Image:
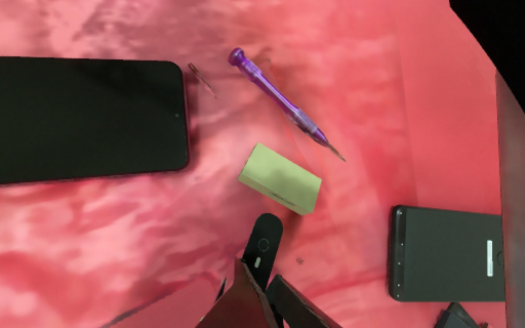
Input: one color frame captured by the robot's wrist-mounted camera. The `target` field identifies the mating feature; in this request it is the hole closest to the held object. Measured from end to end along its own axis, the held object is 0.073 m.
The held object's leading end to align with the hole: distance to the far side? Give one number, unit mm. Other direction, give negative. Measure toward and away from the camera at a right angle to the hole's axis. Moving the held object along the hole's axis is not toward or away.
-1.3

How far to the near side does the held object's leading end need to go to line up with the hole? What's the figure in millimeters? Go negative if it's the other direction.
1.3

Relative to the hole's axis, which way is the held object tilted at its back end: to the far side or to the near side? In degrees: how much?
far side, 2 deg
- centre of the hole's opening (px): (282, 198)
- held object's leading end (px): (273, 214)
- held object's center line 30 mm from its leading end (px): (255, 269)
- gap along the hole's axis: 10.9 mm
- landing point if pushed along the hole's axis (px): (279, 198)
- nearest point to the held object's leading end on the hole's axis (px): (276, 215)
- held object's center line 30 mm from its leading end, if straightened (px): (252, 268)
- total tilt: 3 deg
